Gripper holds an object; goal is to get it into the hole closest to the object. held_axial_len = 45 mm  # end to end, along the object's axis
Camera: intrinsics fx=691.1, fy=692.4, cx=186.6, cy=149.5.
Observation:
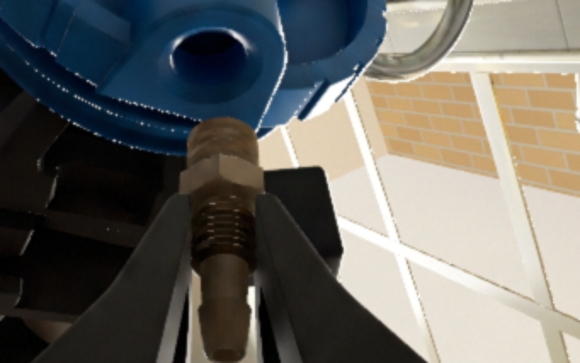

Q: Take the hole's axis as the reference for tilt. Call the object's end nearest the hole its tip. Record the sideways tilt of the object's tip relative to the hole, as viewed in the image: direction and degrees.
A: Right, 4°
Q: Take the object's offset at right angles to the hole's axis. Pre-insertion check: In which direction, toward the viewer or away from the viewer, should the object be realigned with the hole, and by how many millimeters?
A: Toward the viewer, 13.3 mm
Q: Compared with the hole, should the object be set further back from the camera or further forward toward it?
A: Further forward
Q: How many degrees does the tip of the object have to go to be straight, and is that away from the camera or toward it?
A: 6°, toward the camera
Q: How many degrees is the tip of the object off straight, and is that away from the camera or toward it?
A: 6°, away from the camera
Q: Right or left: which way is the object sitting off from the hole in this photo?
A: right
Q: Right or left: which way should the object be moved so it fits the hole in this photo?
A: left
